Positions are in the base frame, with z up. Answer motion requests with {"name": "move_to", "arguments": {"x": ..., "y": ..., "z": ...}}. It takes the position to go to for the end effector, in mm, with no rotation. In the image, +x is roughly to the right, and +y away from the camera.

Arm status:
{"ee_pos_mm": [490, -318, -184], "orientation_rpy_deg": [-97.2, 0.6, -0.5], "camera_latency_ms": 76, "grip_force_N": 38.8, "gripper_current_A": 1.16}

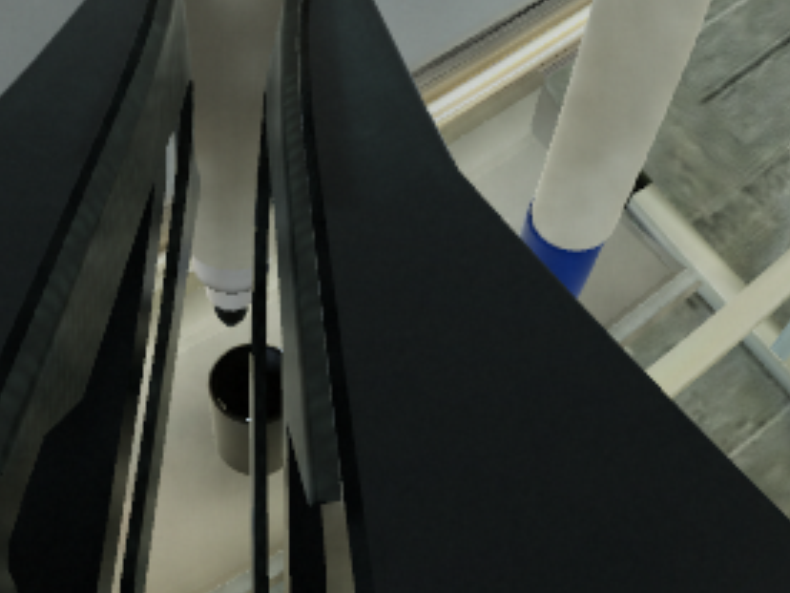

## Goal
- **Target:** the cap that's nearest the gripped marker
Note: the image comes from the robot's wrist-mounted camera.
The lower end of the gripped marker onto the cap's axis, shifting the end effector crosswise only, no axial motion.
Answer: {"name": "move_to", "arguments": {"x": 493, "y": -325, "z": -184}}
